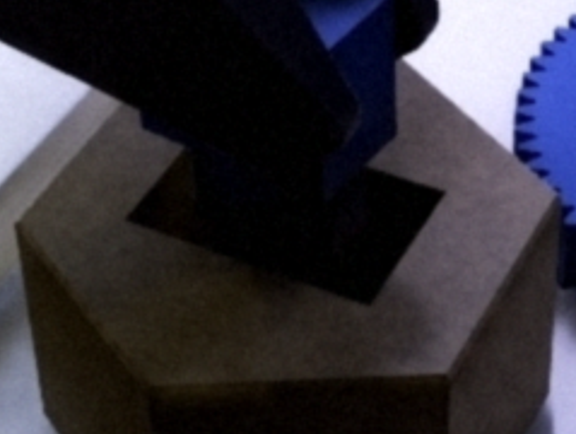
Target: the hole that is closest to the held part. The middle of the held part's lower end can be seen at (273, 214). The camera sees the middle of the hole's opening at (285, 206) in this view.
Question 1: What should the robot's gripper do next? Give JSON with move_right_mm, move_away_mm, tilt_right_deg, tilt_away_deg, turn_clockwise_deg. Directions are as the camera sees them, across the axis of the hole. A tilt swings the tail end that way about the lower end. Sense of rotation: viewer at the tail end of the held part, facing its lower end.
{"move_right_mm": 1.1, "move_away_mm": 1.9, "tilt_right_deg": 1, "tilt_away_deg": -2, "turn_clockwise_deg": -8}

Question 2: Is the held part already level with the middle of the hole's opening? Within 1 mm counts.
Yes
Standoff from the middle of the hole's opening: 0.7 mm
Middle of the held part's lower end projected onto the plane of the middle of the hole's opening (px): (273, 219)
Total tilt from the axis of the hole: 3°
